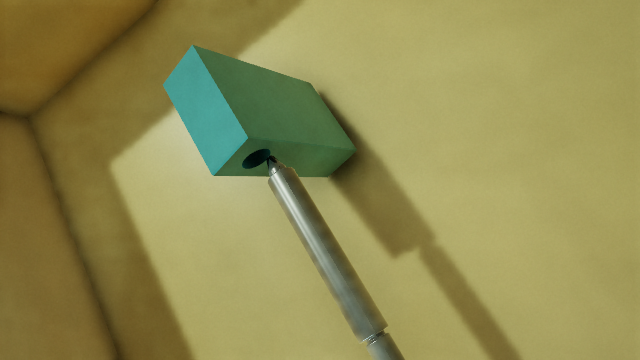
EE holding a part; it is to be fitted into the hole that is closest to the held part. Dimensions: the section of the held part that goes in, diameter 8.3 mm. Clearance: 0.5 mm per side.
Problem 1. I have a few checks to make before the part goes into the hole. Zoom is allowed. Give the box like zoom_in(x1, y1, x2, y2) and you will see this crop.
zoom_in(190, 90, 350, 250)
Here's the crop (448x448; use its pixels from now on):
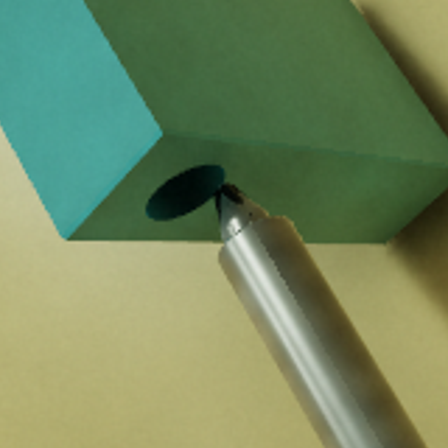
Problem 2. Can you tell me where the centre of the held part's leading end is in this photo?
(221, 185)
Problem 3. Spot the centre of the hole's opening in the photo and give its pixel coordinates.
(185, 193)
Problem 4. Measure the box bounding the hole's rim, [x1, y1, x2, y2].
[145, 164, 225, 220]
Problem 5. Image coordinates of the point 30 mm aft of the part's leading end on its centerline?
(369, 435)
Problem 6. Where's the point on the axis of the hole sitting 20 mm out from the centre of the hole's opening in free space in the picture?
(280, 351)
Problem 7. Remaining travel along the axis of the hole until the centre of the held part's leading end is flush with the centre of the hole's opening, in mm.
2.4 mm
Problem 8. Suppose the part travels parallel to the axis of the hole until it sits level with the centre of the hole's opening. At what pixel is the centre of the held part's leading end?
(210, 167)
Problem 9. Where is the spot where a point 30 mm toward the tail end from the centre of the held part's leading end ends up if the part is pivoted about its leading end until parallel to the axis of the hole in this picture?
(373, 435)
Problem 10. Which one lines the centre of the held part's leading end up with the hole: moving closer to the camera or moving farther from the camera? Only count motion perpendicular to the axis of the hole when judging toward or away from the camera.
farther
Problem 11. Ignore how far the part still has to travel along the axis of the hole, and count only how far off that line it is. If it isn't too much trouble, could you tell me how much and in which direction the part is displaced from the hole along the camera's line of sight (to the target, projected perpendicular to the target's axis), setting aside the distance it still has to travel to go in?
2.2 mm toward the camera
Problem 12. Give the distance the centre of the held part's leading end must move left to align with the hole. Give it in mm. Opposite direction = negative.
+3.5
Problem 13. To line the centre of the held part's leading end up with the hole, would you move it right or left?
left
